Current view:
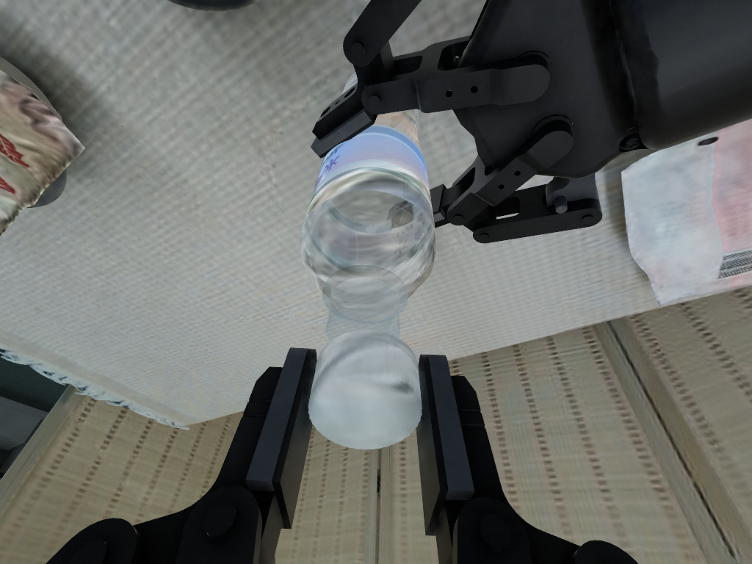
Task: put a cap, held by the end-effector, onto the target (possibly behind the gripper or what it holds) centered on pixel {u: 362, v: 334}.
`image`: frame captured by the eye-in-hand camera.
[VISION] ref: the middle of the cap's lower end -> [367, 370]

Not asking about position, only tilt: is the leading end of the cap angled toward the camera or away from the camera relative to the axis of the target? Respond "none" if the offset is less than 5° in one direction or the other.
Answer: away
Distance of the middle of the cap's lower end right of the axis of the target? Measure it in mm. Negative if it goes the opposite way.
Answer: 2.3
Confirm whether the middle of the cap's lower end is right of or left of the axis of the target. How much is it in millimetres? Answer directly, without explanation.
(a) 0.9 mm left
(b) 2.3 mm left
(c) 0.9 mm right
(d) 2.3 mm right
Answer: d
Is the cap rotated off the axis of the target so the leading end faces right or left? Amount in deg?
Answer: left, 1°
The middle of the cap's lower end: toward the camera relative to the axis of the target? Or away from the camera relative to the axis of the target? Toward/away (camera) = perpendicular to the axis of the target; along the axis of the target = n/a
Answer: toward
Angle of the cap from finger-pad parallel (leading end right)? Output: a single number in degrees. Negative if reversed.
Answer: -1
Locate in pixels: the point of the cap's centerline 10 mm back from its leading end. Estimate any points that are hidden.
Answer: [366, 397]
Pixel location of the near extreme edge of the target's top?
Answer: [363, 310]
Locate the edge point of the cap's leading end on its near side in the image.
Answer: [370, 329]
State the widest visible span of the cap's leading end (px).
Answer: 101 px
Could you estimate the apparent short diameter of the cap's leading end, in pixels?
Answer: 75 px
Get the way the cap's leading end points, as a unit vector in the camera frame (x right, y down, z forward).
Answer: [0.01, -0.52, 0.86]
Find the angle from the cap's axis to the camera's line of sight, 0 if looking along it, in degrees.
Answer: 46°
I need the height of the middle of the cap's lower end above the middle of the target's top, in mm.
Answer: 14.9 mm
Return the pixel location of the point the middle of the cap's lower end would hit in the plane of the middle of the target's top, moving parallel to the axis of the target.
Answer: [369, 329]
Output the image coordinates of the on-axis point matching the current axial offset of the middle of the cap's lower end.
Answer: [359, 374]
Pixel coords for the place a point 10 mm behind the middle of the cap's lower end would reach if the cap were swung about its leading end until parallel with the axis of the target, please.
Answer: [365, 402]
